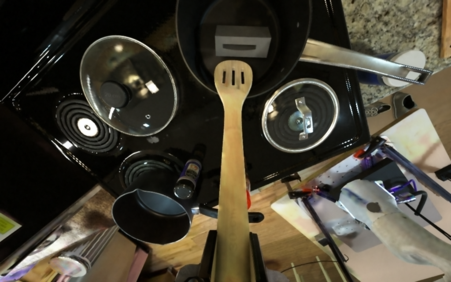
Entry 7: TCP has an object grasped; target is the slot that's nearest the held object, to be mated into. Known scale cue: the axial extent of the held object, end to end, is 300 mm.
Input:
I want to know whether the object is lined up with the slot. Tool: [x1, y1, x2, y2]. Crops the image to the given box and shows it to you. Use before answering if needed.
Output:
[170, 20, 320, 170]
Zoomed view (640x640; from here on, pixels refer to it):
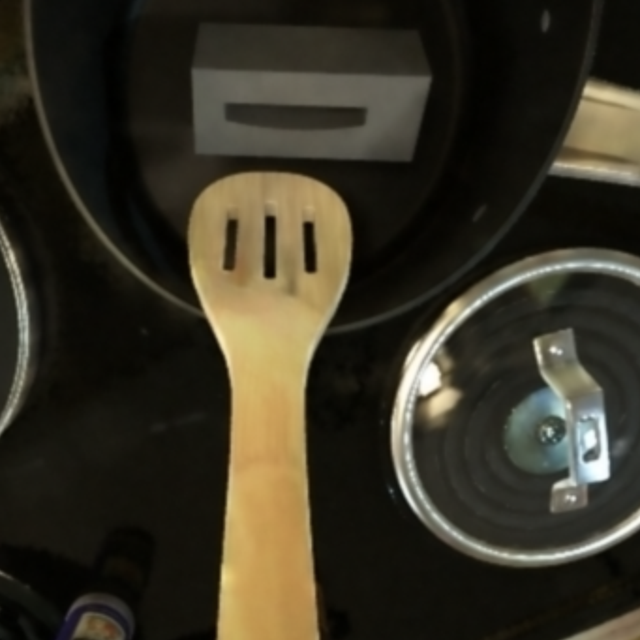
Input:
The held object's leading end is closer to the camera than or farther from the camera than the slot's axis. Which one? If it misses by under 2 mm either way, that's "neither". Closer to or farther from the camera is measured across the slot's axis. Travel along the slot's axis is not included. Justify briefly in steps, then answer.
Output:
Leading end at (271,177), slot at (295,117)
Gap along the axis ≈ 12.8 mm
Pushed straight in, it lands at (271,161)
Its miss has a component of 42.2 px farther from the camera
Scale that way ≈ 2.67 px/mm
Offset = 42.2 / 2.67 = 15.8 mm
Answer: farther
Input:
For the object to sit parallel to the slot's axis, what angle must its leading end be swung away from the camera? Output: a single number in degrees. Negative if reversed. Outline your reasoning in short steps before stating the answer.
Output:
Leading end at (271,177)
50 mm back along its center line: (270,251)
If it were straight, that would be at (270,252)
The difference has a component of 1.1 px closer to the camera
At about 2.59 px/mm, that's 1.1 / 2.59 = 0.4 mm
Its tail end leans asin(0.4 / 50) = 0° that way
Answer: 0
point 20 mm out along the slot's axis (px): (295,143)
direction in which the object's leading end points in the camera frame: [0.04, -0.83, 0.56]
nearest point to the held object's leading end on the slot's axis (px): (295,133)
